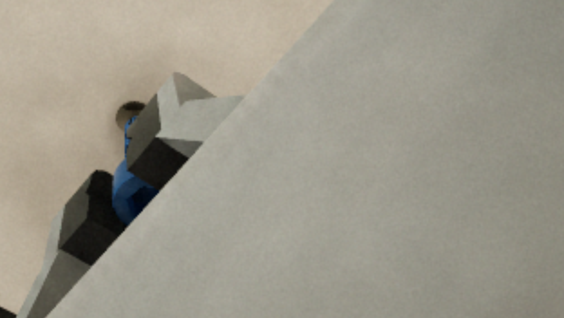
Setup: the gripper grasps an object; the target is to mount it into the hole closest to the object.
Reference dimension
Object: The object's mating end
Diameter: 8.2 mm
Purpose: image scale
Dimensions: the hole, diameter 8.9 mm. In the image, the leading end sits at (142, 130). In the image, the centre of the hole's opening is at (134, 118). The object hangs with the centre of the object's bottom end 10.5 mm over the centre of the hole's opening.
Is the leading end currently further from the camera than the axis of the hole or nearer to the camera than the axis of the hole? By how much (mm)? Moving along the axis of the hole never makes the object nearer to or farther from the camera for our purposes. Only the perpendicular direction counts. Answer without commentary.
nearer, 2 mm
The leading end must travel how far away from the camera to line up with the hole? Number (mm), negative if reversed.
2
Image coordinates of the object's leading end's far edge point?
(143, 146)
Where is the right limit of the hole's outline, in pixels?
(152, 117)
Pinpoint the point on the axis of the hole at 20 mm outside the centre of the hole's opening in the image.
(135, 160)
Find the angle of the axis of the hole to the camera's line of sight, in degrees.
26.7 deg
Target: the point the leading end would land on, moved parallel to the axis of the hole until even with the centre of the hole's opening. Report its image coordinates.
(141, 110)
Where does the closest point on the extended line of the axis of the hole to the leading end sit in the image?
(134, 139)
